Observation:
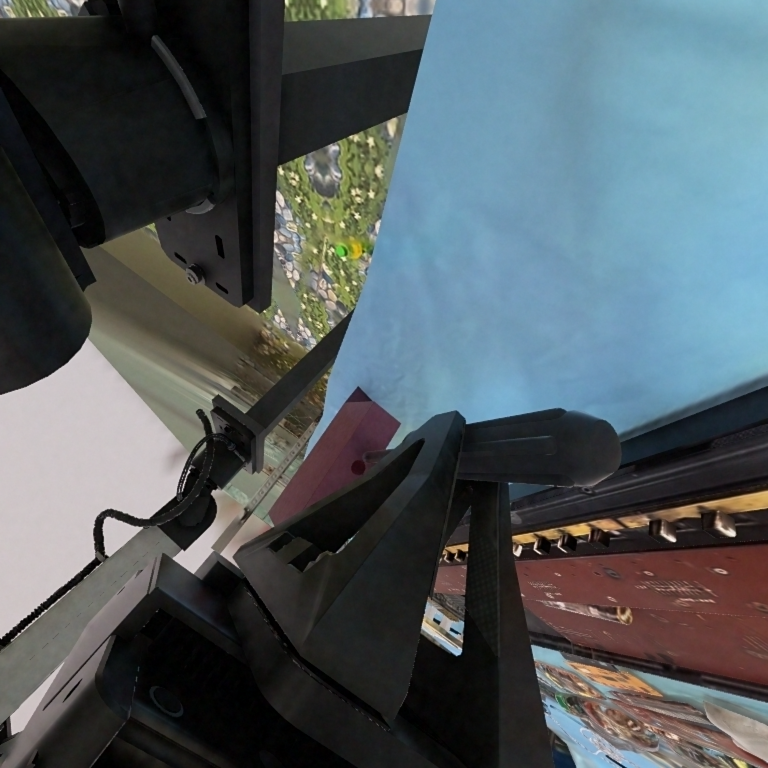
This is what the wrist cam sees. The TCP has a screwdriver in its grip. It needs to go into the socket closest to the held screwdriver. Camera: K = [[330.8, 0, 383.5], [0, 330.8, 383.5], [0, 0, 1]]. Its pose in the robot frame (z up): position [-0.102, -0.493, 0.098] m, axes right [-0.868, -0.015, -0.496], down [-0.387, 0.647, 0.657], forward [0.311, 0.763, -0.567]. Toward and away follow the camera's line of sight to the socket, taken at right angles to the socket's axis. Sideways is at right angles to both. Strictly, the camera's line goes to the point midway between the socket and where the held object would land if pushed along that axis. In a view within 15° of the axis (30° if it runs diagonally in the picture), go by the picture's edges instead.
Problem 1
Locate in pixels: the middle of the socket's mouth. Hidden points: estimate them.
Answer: [358, 467]
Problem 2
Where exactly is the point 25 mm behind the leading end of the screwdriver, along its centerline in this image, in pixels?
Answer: [388, 456]
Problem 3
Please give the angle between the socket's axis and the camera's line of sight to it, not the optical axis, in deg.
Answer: 25
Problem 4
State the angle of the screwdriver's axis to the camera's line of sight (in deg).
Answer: 25
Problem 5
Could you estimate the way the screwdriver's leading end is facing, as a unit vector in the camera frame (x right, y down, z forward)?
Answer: [-0.47, 0.21, 0.85]
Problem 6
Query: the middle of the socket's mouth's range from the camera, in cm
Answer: 19.1 cm
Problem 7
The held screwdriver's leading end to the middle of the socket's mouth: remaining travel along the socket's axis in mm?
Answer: 1.7 mm
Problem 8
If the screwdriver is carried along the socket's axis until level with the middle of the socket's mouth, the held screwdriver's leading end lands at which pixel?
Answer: [365, 457]
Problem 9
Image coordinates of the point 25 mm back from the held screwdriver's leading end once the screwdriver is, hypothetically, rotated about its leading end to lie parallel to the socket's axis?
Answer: [387, 464]
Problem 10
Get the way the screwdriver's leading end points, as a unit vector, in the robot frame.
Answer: [0.59, 0.80, -0.11]
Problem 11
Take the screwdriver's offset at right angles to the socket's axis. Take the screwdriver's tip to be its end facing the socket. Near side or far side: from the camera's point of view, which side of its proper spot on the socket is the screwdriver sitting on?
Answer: Far side
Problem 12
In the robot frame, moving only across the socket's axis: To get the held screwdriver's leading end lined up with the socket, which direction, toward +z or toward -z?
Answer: +z
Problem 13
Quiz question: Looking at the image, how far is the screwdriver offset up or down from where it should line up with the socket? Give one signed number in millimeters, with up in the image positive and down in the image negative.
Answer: +6.7 mm
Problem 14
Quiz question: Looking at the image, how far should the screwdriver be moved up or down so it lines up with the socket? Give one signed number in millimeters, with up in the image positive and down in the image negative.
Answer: -6.7 mm
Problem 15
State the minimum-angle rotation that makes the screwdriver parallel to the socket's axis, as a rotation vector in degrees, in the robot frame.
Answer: [-6, 4, -5]
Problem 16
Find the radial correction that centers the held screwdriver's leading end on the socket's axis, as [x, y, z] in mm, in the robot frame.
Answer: [0.4, 1.8, 6.7]
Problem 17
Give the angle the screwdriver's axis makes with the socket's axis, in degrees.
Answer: 9
